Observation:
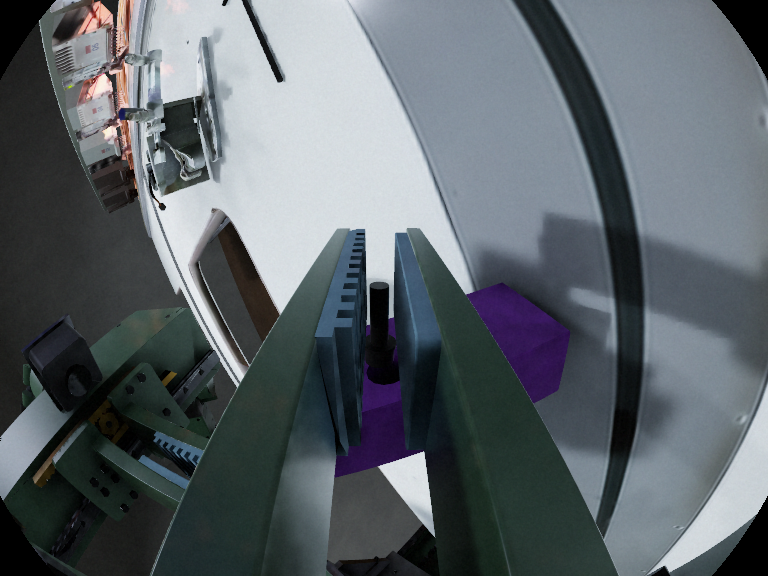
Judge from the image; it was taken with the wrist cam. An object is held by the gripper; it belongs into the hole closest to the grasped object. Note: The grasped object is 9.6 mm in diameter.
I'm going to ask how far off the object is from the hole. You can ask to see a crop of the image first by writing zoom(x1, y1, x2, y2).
zoom(300, 250, 440, 390)
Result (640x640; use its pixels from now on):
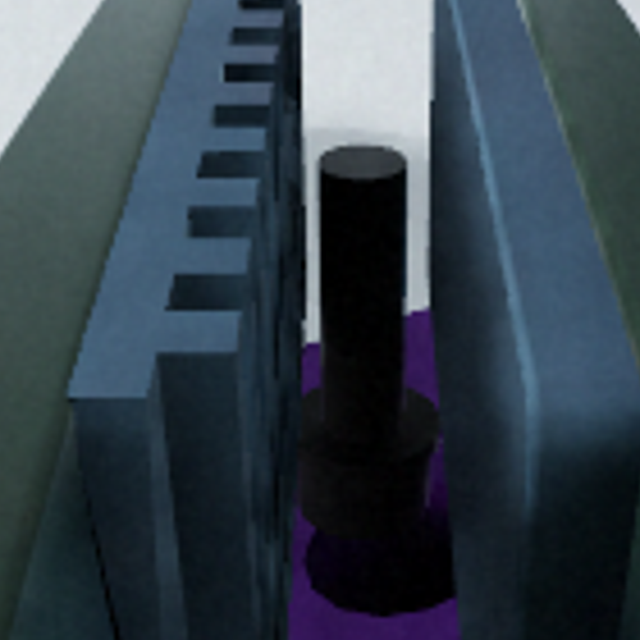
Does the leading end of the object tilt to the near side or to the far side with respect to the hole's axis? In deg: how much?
1° to the near side
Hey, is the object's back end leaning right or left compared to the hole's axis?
Right
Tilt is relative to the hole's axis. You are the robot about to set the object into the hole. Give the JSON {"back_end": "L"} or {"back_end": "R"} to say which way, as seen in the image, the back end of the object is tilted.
{"back_end": "R"}
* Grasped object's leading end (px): (363, 499)
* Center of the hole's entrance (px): (402, 544)
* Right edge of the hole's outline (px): (500, 518)
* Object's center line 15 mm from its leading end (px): (362, 289)
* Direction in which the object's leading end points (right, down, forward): [-0.01, 0.92, 0.40]
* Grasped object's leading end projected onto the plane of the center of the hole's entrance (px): (376, 548)
